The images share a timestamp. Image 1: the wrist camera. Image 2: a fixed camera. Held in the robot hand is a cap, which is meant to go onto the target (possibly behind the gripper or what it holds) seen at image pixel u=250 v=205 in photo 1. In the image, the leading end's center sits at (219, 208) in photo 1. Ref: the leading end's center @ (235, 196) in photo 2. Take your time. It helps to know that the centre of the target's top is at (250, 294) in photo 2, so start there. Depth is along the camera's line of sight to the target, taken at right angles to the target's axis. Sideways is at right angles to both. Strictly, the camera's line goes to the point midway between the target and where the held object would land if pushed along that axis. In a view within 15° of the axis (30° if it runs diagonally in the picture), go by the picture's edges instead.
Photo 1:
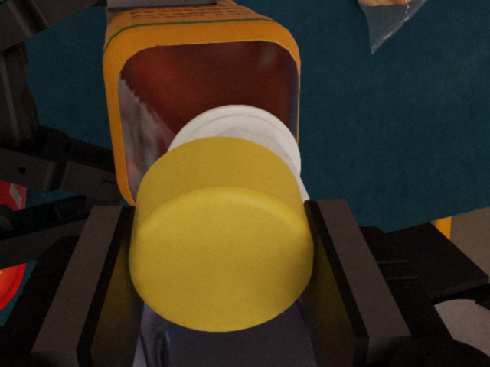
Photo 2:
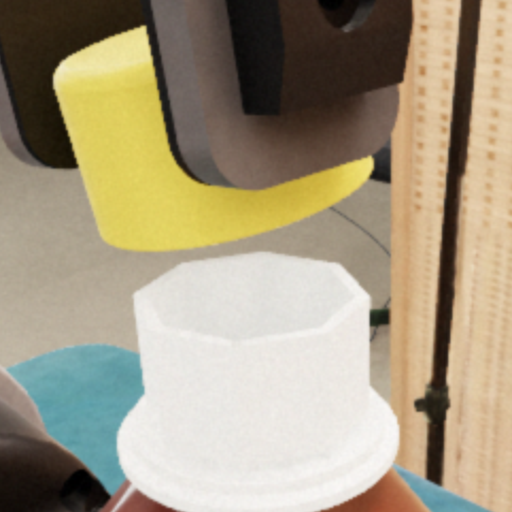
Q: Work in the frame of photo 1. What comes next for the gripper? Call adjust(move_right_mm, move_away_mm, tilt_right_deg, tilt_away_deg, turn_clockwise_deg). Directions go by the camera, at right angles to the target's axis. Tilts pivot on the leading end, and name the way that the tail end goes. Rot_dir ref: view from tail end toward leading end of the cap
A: adjust(5.8, 6.7, 10, -4, 0)
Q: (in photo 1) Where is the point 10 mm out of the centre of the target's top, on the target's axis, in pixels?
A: (262, 229)
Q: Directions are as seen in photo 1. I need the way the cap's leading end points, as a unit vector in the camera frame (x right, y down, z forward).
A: [-0.07, -0.54, 0.84]
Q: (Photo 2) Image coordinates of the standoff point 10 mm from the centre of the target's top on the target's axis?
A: (245, 202)
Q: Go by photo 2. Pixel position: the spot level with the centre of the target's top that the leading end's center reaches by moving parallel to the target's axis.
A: (240, 264)
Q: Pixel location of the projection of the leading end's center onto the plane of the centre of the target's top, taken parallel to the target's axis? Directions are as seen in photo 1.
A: (212, 190)
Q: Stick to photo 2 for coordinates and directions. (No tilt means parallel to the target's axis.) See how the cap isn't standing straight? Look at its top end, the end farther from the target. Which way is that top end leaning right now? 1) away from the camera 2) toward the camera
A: 1
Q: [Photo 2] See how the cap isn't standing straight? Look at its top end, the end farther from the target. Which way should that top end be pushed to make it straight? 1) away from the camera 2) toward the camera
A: 2
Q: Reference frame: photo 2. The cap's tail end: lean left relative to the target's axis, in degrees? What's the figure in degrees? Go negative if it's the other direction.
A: 11
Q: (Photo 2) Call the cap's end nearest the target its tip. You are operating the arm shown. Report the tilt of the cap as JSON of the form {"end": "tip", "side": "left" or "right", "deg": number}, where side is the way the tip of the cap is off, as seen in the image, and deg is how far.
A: {"end": "tip", "side": "right", "deg": 11}
